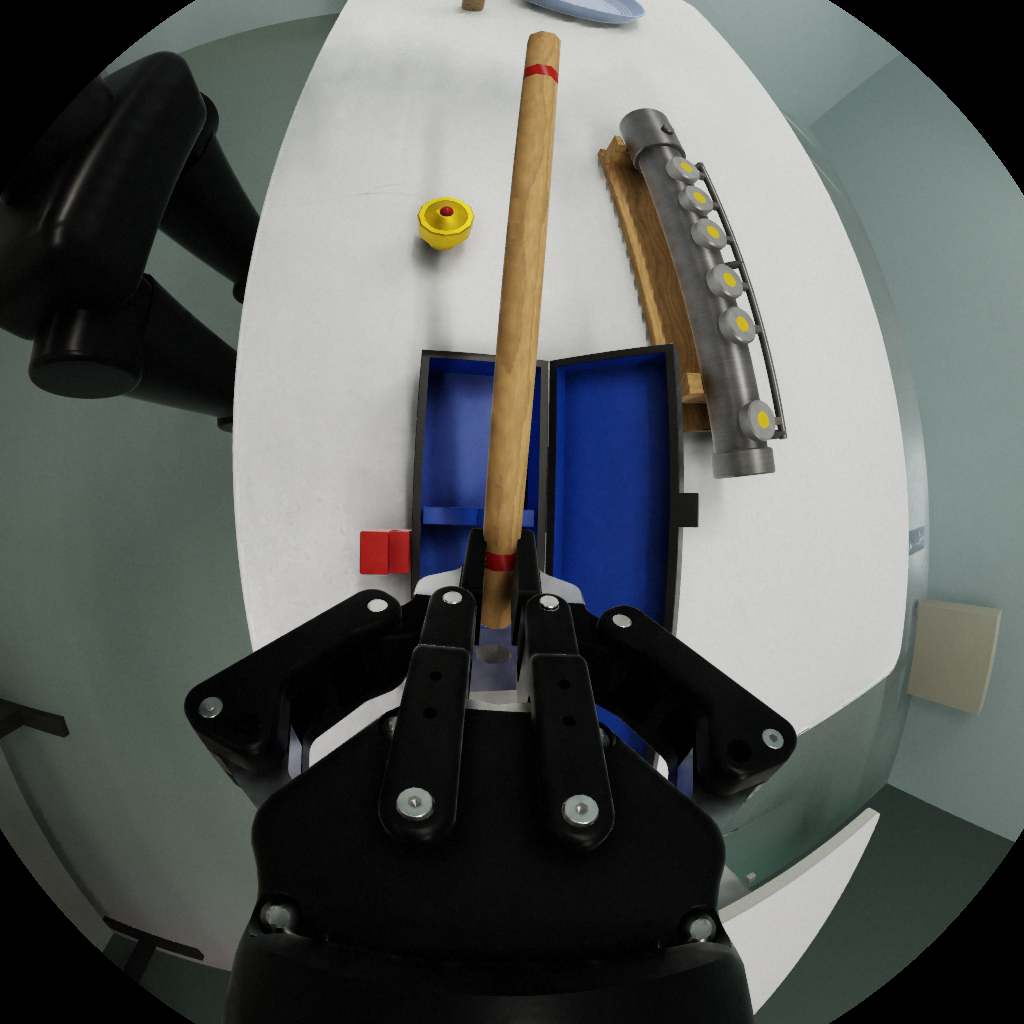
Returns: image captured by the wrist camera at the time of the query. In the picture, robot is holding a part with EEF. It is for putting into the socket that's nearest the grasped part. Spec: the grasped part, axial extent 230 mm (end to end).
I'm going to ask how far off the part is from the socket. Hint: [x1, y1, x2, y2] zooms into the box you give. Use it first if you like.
[410, 520, 580, 690]
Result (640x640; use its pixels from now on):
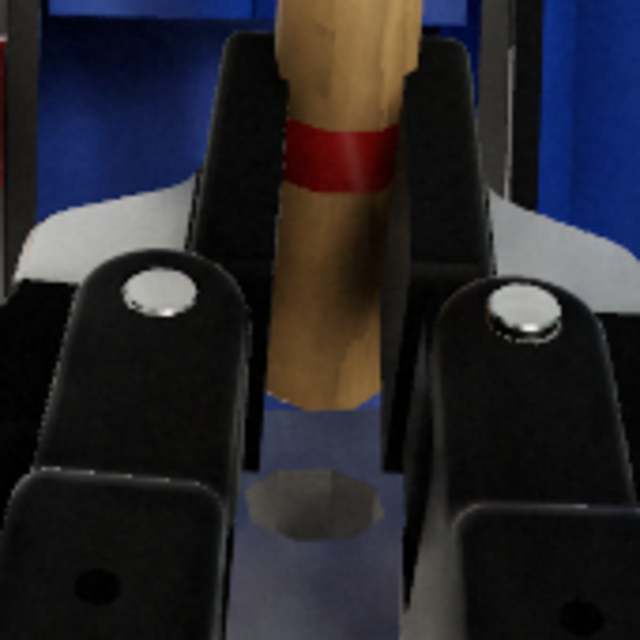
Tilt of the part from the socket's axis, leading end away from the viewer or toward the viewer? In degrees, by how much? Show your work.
If it were straight, the part would be seen about 62° from end-on
It's seen about 59° from end-on
Its tail end leans 62 - 59 = 3° toward the viewer, so its leading end points away from the viewer
Answer: Away, 3 degrees
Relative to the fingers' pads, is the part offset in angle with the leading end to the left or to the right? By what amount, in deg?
Right, 1 degree
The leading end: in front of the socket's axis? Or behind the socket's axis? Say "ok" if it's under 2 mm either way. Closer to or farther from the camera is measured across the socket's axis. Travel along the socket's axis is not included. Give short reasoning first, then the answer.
Leading end at (320, 381), socket at (314, 503)
Gap along the axis ≈ 11.4 mm
Pushed straight in, it lands at (314, 481)
Its miss has a component of 22.1 px away from the viewer
Scale that way ≈ 5.28 px/mm
Offset = 22.1 / 5.28 = 4.2 mm
Answer: Behind
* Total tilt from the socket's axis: 4 degrees
